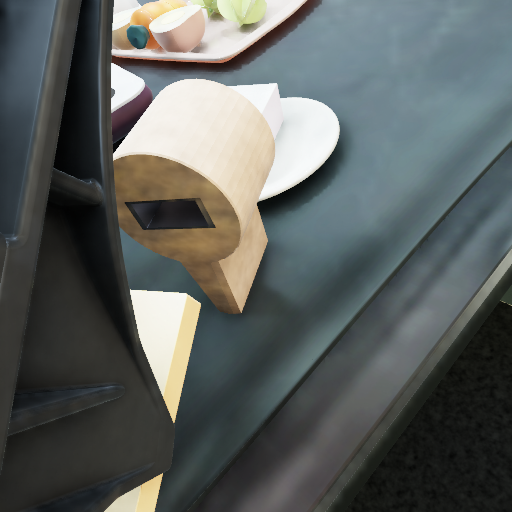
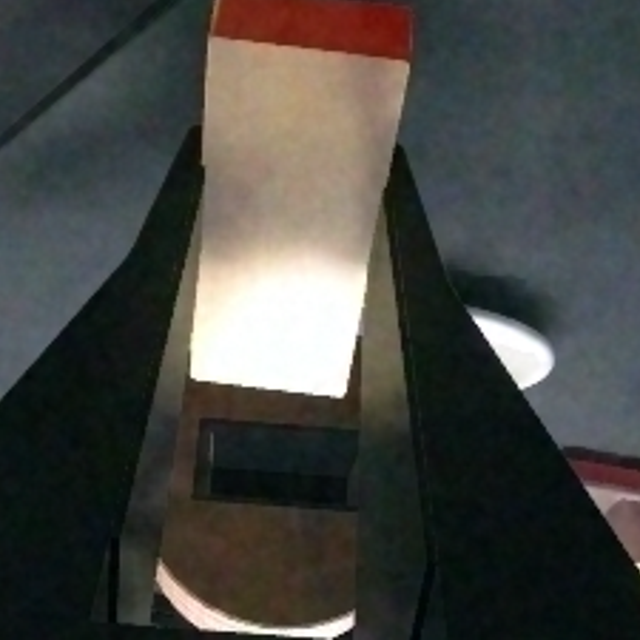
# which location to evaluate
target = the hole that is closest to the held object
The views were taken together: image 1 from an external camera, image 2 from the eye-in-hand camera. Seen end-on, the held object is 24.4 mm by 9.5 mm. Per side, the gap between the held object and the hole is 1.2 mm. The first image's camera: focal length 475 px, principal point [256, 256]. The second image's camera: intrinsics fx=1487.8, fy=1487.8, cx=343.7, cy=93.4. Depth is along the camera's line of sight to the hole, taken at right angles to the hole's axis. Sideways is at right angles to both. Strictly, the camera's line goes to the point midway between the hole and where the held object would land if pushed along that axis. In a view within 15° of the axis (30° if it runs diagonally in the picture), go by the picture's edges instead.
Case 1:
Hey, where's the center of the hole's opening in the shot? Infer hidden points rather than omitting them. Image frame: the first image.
[169, 214]
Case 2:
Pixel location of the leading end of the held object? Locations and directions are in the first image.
[162, 295]
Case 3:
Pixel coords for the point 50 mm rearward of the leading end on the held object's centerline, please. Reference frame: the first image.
[120, 460]
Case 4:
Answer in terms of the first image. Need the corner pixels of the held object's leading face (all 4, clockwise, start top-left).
[123, 289], [187, 293], [201, 302], [139, 298]
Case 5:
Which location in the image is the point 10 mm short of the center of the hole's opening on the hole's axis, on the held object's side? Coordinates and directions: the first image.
[157, 235]
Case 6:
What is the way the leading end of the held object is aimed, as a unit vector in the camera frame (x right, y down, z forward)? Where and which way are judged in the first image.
[0.17, -0.92, 0.35]
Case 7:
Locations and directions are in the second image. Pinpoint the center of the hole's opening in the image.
[287, 465]
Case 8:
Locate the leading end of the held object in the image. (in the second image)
[270, 363]
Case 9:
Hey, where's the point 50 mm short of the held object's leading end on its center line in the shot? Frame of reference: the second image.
[296, 156]
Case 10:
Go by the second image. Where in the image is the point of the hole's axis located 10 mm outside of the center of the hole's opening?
[290, 453]
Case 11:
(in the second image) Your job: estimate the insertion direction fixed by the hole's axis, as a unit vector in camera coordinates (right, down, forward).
[-0.09, 0.42, 0.90]
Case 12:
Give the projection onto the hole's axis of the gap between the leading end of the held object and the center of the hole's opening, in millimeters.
28 mm
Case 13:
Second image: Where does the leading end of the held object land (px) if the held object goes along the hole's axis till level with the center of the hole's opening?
[264, 404]
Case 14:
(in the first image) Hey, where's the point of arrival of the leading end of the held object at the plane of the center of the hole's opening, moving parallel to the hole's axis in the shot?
[193, 234]
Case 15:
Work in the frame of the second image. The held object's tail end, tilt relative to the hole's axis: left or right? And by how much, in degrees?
right, 1°
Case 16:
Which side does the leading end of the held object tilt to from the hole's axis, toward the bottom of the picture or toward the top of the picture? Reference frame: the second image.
down
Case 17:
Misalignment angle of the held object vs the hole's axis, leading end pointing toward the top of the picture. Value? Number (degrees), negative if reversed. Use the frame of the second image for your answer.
-18
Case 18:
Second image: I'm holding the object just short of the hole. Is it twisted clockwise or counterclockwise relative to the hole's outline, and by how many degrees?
Clockwise, 2 degrees.
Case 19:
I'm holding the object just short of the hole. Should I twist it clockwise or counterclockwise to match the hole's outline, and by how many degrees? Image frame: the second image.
Counterclockwise, 2 degrees.
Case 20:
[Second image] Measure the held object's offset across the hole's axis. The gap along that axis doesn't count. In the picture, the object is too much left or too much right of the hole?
Too much left
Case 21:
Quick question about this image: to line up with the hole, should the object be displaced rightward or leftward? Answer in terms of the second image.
It should be displaced rightward.
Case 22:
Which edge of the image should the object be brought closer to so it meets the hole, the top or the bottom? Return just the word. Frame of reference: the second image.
bottom
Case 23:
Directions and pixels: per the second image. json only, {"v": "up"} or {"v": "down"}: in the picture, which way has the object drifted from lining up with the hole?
{"v": "up"}
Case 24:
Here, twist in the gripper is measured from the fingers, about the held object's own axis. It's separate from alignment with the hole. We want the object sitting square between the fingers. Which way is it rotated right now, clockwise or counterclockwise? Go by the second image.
Right now it's rotated clockwise, by 2°.
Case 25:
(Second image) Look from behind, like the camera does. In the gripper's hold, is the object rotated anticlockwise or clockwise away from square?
It's rotated clockwise by 2 degrees.
